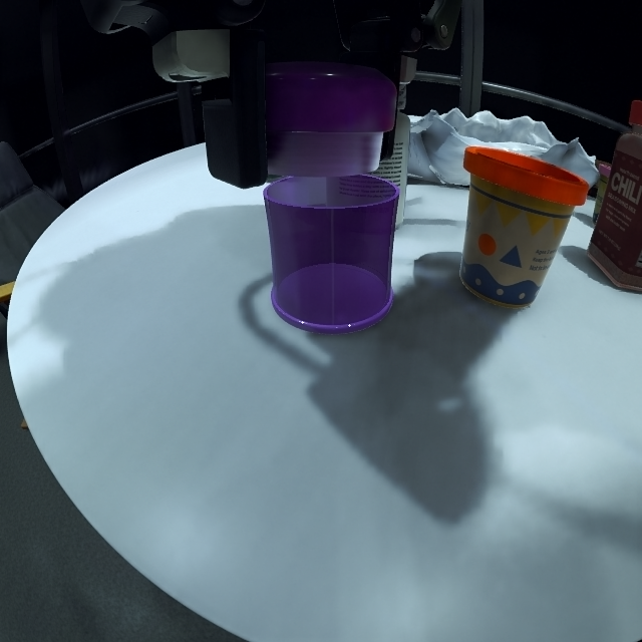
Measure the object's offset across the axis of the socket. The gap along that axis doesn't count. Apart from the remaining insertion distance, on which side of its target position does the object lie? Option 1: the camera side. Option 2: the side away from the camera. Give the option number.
1
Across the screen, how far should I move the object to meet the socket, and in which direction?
6 mm to the right
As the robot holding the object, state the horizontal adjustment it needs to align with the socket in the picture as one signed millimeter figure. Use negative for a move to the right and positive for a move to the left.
-6 mm
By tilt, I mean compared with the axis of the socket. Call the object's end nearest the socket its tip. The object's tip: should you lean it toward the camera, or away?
toward
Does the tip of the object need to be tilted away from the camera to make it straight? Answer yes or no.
no
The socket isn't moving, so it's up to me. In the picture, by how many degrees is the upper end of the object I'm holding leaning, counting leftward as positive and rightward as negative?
-3.3°
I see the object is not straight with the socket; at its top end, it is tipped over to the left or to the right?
It is tipped to the right.
